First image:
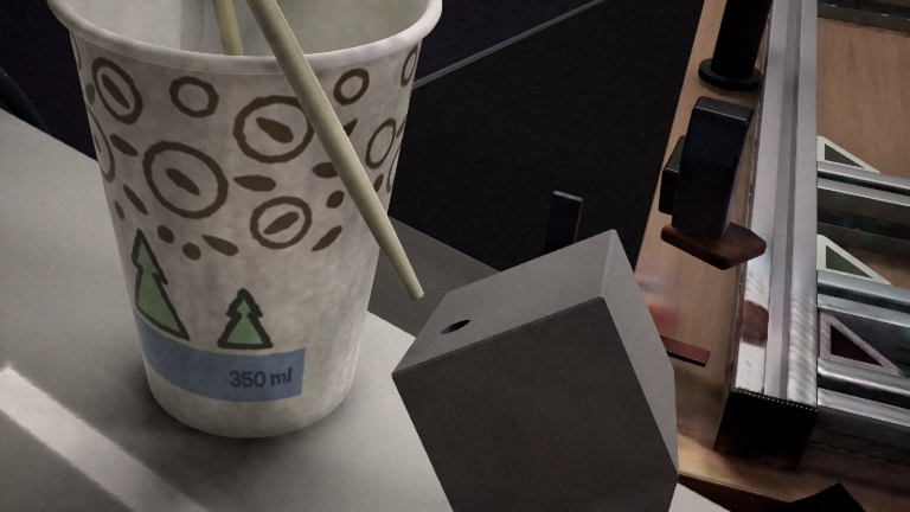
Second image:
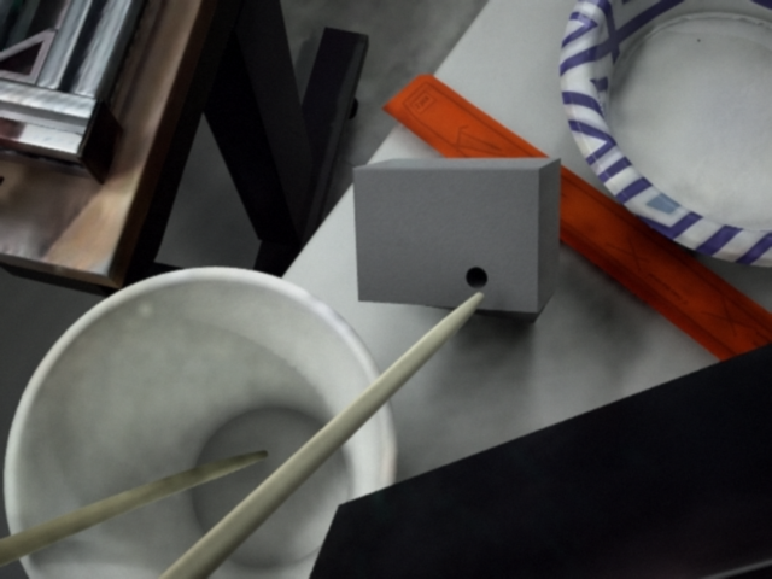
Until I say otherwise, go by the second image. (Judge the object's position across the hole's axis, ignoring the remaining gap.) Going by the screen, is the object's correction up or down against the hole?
The correction is up on the screen.

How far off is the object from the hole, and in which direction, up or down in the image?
3.3 mm down

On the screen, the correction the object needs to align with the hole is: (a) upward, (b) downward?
(a) upward

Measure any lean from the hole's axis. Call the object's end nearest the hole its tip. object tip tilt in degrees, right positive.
5

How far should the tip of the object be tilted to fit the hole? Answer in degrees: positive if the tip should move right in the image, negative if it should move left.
-5°

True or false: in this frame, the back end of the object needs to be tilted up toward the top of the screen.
True

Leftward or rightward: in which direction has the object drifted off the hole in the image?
Rightward

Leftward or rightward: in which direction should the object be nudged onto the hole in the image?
Leftward
